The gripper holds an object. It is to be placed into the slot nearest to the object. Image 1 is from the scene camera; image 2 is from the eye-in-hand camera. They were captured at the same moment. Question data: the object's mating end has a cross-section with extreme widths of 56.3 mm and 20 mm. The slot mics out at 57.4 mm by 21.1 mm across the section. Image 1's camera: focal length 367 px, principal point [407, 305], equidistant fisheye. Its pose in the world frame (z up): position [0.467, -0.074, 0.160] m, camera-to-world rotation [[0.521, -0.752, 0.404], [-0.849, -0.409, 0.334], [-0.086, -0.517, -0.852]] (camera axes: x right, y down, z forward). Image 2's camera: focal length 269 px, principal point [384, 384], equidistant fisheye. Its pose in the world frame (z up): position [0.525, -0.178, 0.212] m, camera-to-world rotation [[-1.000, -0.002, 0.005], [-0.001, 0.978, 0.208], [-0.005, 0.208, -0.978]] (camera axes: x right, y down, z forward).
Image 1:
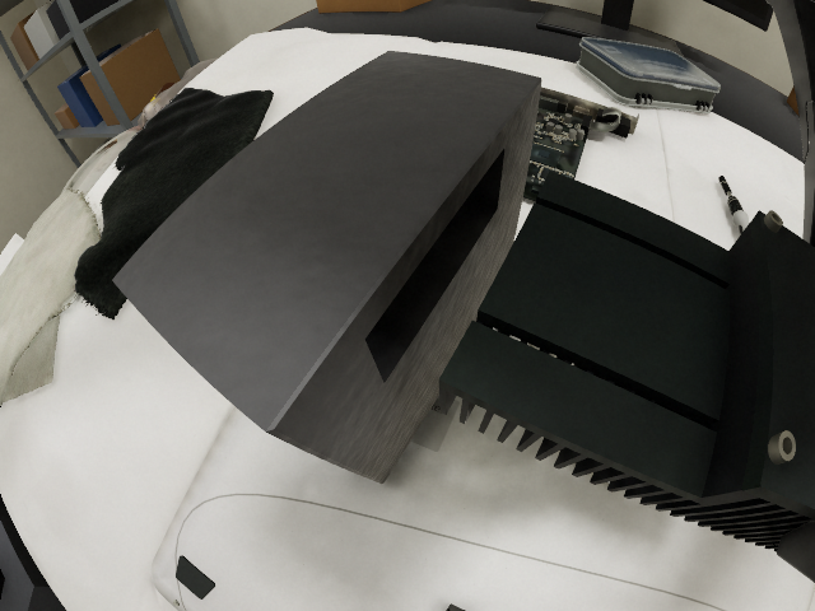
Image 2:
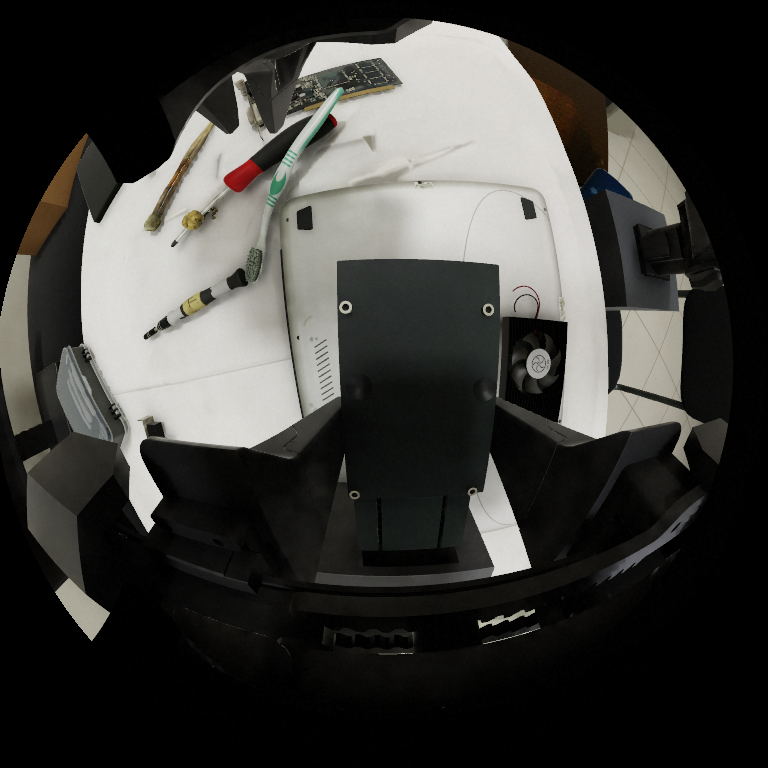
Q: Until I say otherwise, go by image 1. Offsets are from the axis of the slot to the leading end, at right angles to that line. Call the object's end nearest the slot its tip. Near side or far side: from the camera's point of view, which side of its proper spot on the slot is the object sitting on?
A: Far side
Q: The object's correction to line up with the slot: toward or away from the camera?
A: Toward
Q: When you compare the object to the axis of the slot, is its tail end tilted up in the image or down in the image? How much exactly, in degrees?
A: up, 1°
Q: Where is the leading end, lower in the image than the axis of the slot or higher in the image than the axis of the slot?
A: lower
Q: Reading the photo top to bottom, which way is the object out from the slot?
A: Toward the bottom
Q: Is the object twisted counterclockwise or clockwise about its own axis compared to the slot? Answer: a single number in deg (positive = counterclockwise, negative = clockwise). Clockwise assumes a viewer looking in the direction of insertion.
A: 0
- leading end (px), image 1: [503, 281]
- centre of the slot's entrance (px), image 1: [450, 254]
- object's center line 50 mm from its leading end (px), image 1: [706, 375]
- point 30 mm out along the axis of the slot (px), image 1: [582, 312]
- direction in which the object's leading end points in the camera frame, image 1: [-0.86, -0.39, 0.34]
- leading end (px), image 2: [409, 537]
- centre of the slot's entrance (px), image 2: [408, 553]
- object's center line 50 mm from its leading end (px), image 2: [412, 464]
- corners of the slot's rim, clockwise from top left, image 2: [361, 541], [452, 538], [459, 562], [358, 566]
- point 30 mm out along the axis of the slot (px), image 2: [411, 517]
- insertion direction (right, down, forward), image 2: [0.00, 0.98, 0.21]
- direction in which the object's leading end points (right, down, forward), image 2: [0.01, 0.98, 0.22]
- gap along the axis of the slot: 12.4 mm
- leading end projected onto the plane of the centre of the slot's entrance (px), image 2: [408, 551]
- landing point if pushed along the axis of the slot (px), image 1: [451, 259]
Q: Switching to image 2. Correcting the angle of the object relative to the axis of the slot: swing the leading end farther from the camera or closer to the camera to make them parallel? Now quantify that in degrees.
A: closer, 1°
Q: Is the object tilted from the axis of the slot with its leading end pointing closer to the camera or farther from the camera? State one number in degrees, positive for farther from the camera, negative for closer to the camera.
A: 1
